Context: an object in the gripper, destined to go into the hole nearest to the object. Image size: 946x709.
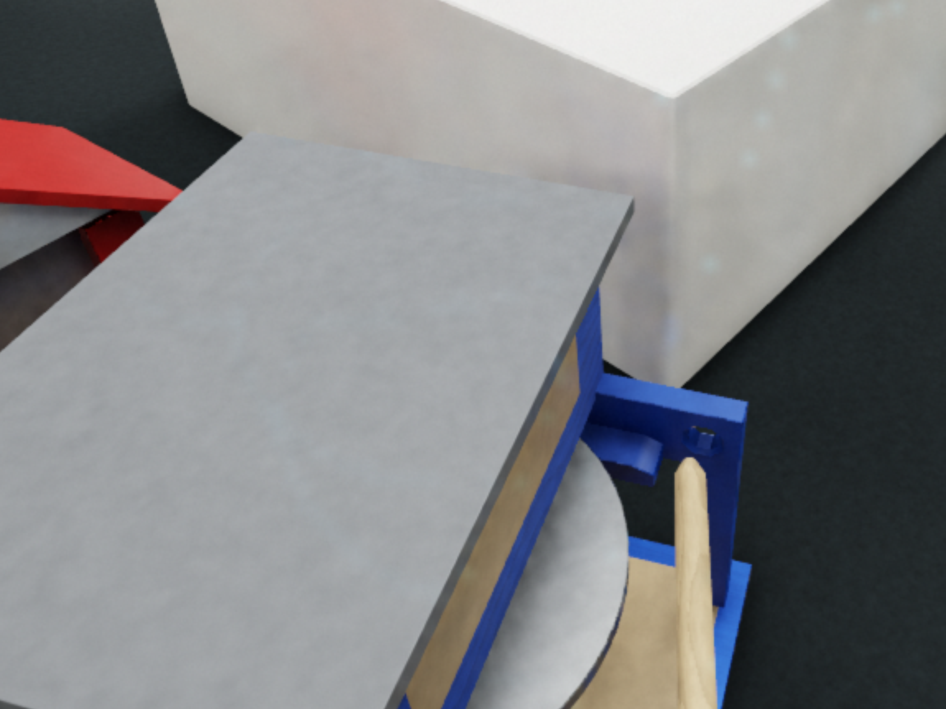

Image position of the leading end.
[689, 461]

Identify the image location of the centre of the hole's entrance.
[702, 441]

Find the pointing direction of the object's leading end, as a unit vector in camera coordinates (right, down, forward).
[-0.03, -0.54, 0.84]

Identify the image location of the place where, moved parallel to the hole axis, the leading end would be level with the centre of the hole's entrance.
[702, 418]

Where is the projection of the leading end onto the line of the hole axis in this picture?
[690, 484]

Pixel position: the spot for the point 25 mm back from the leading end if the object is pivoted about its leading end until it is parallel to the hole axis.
[665, 543]

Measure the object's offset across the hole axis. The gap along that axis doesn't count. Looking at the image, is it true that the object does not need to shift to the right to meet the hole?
No

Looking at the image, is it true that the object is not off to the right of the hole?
Yes

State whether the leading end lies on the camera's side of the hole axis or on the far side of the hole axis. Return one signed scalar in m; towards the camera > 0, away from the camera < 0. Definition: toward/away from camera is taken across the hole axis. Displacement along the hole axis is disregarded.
0.0097

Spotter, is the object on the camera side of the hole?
Yes

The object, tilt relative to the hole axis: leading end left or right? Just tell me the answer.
Left

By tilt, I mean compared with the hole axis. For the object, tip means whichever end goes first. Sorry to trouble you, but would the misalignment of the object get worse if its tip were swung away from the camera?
Yes
